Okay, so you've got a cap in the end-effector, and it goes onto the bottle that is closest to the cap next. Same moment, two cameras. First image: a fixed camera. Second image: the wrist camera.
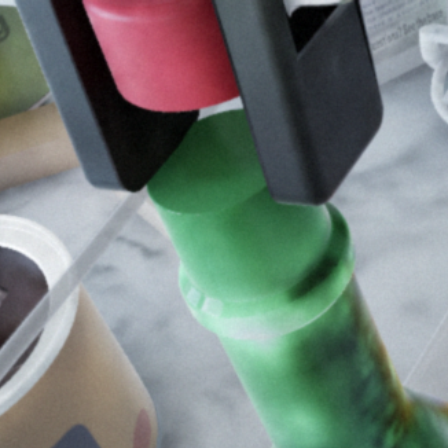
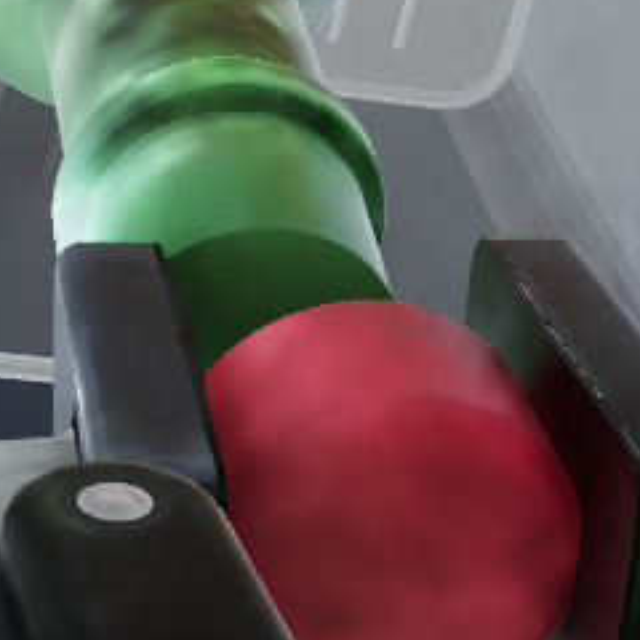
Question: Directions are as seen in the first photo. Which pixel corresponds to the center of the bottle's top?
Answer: [219, 159]
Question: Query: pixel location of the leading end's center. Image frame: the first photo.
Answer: [207, 56]
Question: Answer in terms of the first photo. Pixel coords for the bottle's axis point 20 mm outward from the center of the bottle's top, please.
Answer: [165, 41]
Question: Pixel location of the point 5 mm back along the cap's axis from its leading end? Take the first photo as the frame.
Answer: [196, 22]
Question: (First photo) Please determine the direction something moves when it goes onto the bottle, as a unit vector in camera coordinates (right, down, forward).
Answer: [0.28, 0.67, 0.68]
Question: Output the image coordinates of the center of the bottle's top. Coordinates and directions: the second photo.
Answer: [254, 356]
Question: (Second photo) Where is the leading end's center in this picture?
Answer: [346, 460]
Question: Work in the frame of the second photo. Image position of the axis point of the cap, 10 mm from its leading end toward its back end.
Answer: [380, 543]
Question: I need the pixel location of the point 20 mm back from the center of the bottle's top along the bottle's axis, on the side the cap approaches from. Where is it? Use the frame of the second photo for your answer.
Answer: [298, 524]
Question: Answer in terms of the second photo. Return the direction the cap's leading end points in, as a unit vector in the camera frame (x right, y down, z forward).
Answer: [-0.02, -0.44, 0.90]
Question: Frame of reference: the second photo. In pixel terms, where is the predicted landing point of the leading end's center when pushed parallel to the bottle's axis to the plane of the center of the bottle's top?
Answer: [307, 330]
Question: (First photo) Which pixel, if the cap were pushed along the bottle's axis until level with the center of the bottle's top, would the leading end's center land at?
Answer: [248, 149]
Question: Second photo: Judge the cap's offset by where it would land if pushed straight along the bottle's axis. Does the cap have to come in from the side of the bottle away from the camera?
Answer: No
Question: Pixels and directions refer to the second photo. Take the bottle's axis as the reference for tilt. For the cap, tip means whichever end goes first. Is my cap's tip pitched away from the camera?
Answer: Yes.
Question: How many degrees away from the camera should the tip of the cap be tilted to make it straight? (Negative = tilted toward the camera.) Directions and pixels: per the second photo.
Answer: -3.7°
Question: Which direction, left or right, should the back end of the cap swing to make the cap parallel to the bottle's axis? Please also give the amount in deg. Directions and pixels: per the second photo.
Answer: left, 2.8 deg
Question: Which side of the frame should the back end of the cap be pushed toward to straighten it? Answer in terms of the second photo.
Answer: Left
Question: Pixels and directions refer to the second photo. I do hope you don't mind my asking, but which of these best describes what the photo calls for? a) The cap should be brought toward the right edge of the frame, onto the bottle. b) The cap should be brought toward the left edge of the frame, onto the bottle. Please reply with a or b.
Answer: b
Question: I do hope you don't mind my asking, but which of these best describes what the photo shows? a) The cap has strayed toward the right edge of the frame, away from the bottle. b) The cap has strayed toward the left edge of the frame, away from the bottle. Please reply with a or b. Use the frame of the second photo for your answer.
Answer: a
